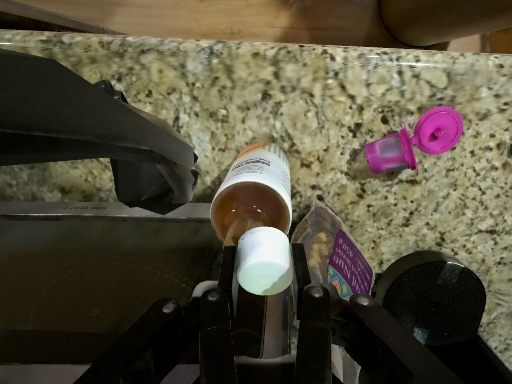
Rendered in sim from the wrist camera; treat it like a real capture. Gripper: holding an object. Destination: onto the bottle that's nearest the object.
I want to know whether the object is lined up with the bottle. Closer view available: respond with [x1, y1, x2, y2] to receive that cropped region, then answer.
[190, 180, 340, 330]
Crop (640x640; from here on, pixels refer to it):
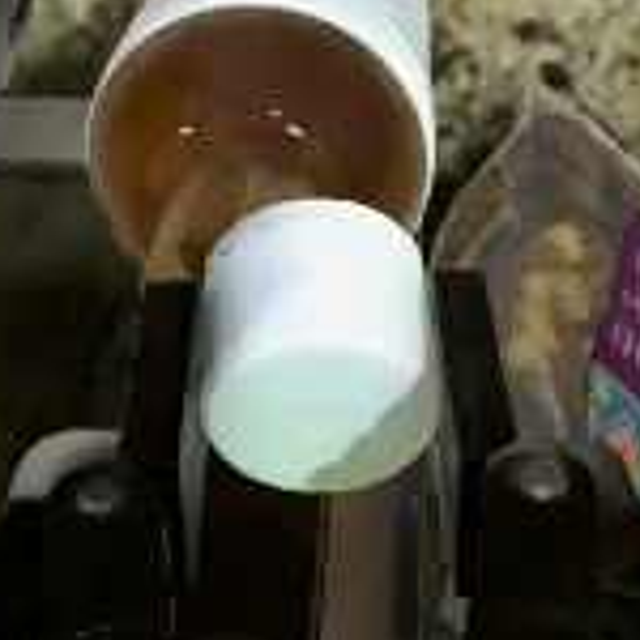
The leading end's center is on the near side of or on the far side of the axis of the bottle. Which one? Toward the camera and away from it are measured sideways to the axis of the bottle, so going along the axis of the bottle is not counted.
Near side
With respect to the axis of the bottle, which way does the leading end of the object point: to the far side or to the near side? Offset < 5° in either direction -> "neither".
Near side
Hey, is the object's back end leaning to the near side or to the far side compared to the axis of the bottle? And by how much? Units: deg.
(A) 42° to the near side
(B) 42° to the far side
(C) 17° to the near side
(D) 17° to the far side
D
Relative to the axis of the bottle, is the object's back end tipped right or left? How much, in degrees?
6° right
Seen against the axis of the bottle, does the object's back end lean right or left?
Right
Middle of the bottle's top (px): (225, 303)
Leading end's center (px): (313, 280)
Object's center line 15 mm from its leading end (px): (314, 365)
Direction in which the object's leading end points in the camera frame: [0.01, -0.60, 0.80]
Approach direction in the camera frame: [0.08, -0.32, 0.94]
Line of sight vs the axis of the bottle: 30°
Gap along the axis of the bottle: 9.0 mm
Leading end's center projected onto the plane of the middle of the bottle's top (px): (317, 250)
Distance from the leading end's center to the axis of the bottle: 16.1 mm
